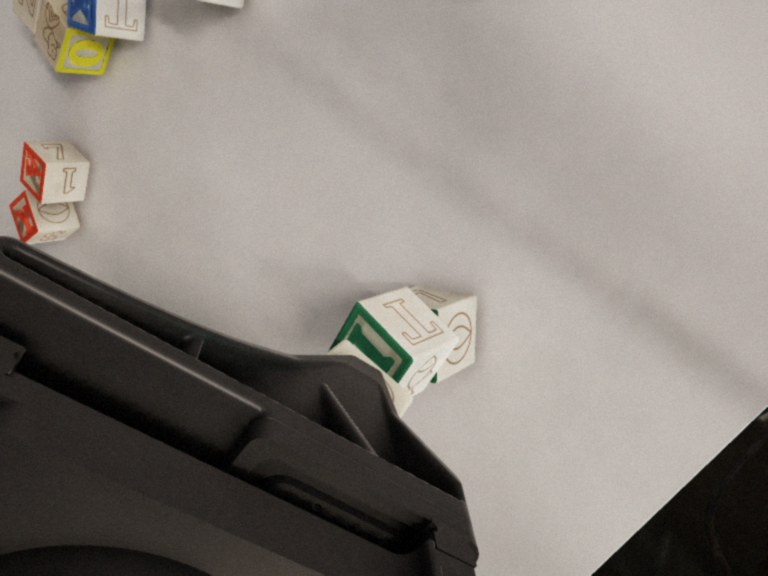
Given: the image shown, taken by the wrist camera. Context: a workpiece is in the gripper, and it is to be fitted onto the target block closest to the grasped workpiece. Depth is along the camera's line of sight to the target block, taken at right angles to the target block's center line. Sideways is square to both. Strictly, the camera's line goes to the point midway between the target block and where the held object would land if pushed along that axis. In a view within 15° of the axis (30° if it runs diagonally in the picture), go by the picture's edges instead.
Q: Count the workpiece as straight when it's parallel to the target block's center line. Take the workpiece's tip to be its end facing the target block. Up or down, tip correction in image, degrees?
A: Down 9.2°
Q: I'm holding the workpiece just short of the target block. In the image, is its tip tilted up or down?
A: Up
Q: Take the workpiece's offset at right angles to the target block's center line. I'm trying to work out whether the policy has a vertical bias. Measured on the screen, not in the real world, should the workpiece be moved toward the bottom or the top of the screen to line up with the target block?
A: Top
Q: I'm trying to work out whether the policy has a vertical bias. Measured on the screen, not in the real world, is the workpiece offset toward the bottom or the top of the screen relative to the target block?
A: Bottom
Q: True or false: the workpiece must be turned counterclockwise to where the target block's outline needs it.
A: True
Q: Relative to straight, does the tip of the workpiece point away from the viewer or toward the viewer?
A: away
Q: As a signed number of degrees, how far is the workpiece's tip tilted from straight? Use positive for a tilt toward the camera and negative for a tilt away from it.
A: -19.8°
